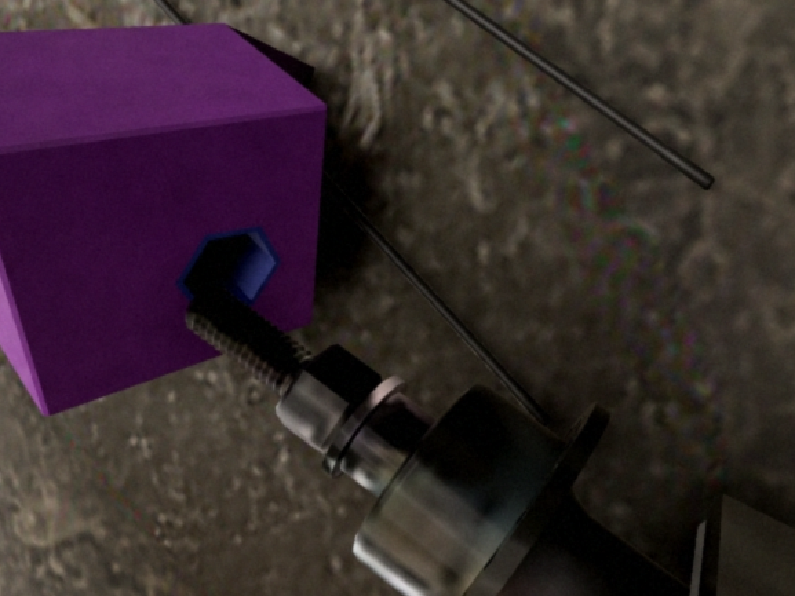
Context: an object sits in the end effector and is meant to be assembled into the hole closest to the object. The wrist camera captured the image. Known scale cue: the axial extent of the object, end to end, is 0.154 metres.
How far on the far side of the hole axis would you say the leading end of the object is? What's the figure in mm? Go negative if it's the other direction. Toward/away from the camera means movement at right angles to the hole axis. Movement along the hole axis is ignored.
-5.1
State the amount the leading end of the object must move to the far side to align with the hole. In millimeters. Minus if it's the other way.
+5.1
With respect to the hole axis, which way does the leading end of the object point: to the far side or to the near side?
Near side
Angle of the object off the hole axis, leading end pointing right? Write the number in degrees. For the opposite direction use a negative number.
-11
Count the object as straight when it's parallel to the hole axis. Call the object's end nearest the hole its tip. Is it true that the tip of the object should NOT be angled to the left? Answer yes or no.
yes
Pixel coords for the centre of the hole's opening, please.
[231, 272]
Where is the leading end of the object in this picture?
[201, 304]
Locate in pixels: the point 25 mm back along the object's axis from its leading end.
[340, 408]
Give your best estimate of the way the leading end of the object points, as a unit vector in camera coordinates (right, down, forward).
[-0.81, -0.58, 0.08]
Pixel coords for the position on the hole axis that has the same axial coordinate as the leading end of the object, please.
[253, 296]
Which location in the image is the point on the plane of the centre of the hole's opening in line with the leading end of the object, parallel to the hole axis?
[179, 278]
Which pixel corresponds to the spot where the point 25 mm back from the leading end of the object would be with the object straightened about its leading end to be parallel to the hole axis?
[299, 417]
